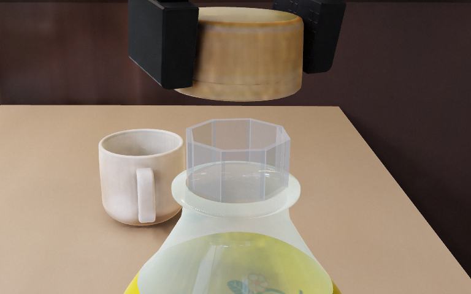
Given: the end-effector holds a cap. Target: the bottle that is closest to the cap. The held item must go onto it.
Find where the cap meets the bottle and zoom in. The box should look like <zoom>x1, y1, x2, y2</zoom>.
<zoom>110, 0, 340, 230</zoom>
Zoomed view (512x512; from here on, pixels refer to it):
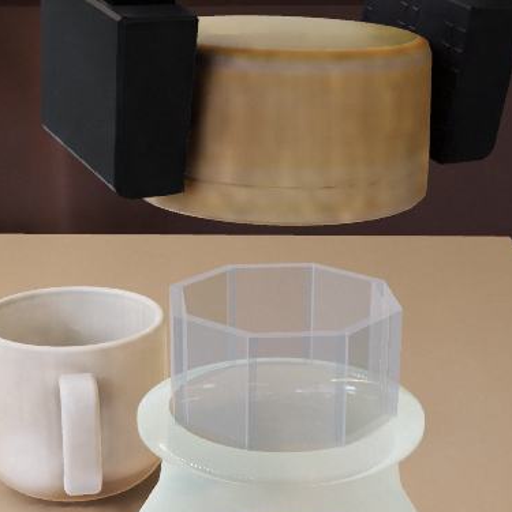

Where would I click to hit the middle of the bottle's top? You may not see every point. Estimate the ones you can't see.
(283,296)

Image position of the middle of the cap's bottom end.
(277,187)

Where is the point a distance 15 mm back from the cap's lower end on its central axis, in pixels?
(282,43)

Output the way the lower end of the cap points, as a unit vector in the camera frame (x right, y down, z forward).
[-0.03, 0.94, 0.34]

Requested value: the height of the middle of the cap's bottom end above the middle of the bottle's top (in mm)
11.7 mm

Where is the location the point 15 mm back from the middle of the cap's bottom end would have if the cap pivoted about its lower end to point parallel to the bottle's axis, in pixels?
(279,43)

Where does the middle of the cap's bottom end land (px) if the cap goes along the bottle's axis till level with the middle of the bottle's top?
(275,291)

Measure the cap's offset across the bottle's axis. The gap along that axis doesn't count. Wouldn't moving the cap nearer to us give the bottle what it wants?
Yes

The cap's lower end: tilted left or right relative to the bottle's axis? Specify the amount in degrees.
Left, 1°

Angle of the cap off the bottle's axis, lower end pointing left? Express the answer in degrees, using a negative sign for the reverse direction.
1

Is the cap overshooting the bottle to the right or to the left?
left

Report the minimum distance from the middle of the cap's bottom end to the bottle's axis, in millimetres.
1.9 mm
